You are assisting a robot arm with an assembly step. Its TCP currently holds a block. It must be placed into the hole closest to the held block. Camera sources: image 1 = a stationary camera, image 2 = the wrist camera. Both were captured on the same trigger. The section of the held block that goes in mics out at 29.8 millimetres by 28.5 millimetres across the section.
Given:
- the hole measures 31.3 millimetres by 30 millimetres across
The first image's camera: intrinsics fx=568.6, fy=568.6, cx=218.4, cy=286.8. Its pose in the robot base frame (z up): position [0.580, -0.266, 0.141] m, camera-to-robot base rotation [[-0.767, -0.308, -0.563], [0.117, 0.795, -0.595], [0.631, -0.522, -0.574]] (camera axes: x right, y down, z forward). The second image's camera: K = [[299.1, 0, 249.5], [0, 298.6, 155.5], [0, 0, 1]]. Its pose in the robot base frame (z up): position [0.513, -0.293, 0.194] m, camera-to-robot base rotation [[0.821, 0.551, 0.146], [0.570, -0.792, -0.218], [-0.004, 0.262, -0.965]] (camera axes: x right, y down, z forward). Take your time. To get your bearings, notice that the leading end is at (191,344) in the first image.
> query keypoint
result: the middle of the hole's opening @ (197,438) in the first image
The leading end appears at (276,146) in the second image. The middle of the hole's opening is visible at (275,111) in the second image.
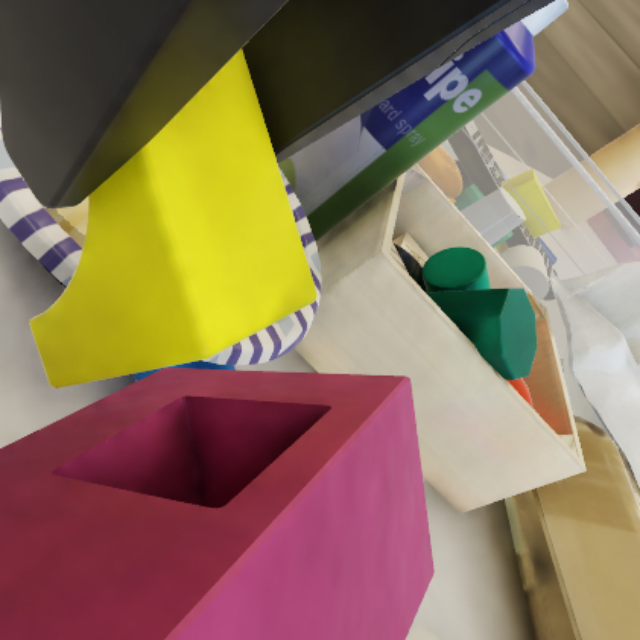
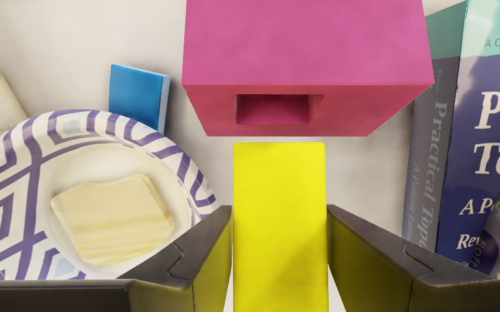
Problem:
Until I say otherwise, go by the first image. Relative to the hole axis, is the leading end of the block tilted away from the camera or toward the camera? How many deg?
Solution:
6° toward

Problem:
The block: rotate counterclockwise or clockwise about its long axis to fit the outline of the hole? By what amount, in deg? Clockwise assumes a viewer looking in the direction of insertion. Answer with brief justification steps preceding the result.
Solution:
Across its leading end, its midline runs from (123,359) to (274,325)
Matched to the hole, that would run from (124,358) to (273,325)
So it's rolled about 1° counterclockwise
Answer: 1° clockwise

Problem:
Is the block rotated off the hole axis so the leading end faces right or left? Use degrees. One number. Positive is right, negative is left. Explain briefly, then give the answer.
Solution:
Leading end at (191,344)
20 mm back along its center line: (148,209)
If it were straight, that would be at (166,203)
The difference has a component of 19.1 px left
At about 7.2 px/mm, that's 19.1 / 7.2 = 2.7 mm
Its tail end leans asin(2.7 / 20) = 8° that way, so its leading end points right
Answer: 8

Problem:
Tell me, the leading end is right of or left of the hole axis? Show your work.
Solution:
Leading end at (191,344), hole at (197,438)
Gap along the axis ≈ 14.4 mm
Pushed straight in, it lands at (208,439)
Its miss has a component of 10.1 px right
Scale that way ≈ 6.85 px/mm
Offset = 10.1 / 6.85 = 1.5 mm
Answer: right

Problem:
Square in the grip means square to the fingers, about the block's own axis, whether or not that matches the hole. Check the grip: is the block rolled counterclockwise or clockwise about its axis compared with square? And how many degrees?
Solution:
1° counterclockwise

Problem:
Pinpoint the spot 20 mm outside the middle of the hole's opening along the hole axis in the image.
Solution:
(174,306)

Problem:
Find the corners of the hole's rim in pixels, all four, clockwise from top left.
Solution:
(47,473), (183,395), (334,405), (220,510)

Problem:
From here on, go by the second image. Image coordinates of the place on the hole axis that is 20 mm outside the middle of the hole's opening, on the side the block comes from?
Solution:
(276,162)

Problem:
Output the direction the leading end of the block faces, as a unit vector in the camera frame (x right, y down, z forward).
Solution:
[0.00, -1.00, 0.07]

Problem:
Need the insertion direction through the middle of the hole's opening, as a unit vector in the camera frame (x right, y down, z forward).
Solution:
[0.00, -0.97, 0.24]

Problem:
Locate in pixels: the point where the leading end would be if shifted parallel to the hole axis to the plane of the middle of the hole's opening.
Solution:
(275,109)

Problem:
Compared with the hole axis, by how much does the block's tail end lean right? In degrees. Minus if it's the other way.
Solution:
-1
